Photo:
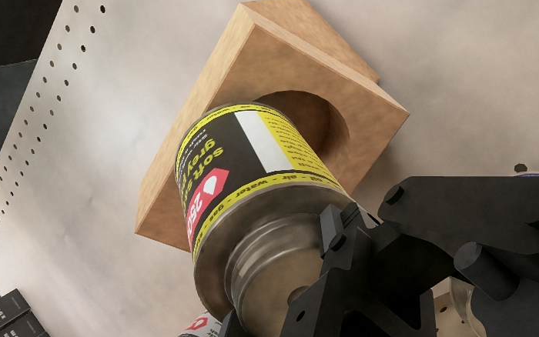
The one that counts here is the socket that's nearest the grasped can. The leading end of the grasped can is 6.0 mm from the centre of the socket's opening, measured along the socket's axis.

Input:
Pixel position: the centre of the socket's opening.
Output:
[285, 154]
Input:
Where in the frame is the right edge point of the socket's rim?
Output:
[349, 131]
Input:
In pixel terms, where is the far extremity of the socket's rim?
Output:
[302, 205]
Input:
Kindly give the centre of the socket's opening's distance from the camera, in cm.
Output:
24.4 cm
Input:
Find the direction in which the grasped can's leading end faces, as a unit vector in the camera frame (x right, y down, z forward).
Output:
[-0.25, -0.44, 0.87]
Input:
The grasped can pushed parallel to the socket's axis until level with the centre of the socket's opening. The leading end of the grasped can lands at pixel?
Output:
[239, 157]
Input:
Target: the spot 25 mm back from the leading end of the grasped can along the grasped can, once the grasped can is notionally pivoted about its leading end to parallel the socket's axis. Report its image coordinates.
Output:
[247, 189]
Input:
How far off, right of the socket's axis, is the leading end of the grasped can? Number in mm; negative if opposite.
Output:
-23.2
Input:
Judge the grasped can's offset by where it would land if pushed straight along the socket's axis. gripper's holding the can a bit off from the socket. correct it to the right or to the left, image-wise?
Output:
to the right
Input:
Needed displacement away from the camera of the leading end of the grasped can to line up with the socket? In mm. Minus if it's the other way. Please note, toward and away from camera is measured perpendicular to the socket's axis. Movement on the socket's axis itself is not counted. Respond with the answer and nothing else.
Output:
7.5
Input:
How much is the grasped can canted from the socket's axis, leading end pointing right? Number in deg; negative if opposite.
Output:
-5
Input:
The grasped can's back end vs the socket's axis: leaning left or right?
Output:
right
